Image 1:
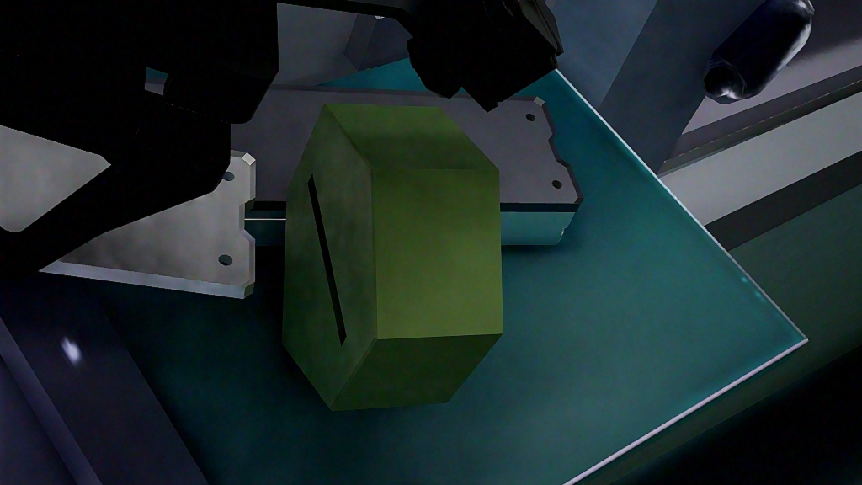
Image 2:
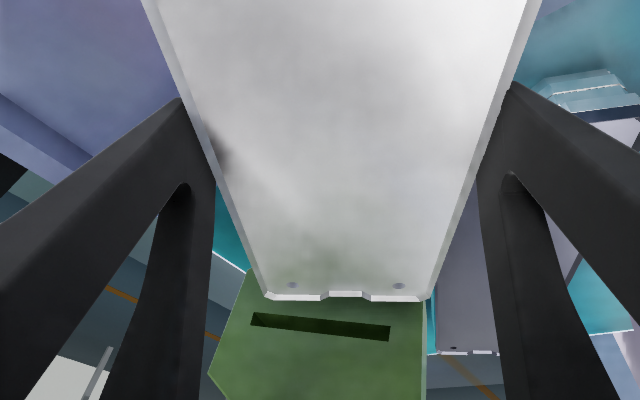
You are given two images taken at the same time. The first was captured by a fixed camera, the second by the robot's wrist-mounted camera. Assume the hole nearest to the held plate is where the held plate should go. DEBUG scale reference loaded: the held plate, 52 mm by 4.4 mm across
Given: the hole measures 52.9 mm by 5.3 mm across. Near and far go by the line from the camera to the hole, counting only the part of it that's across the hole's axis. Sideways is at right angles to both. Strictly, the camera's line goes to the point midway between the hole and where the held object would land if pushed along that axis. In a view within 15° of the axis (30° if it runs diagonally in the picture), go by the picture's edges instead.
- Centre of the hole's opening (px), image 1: [326, 256]
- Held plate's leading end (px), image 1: [254, 223]
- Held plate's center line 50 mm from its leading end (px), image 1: [69, 194]
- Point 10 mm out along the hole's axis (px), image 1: [291, 257]
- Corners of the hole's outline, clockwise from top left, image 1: [312, 172], [346, 337], [341, 346], [307, 182]
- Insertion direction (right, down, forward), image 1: [0.92, -0.01, 0.40]
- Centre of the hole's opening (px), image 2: [315, 325]
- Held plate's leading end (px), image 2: [345, 294]
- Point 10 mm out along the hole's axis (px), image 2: [308, 313]
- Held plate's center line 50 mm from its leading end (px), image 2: [342, 187]
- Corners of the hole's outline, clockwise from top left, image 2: [253, 311], [390, 326], [389, 341], [249, 325]
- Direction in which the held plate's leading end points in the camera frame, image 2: [0.07, 0.66, 0.75]
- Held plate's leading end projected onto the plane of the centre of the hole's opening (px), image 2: [355, 317]
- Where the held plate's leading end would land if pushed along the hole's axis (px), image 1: [313, 223]
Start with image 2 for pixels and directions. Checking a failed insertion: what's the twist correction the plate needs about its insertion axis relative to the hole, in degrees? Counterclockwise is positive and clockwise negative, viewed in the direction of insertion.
-10°
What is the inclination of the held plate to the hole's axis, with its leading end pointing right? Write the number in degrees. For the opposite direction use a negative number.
-9
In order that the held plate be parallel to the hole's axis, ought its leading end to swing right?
Yes
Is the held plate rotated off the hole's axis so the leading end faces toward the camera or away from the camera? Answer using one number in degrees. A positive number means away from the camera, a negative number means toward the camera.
6
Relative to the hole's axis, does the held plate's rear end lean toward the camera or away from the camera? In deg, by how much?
Toward, 6°
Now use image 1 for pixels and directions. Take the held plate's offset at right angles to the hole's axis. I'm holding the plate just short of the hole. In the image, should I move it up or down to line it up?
down
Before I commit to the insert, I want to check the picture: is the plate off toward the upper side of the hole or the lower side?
It's off toward the upper side in the picture.
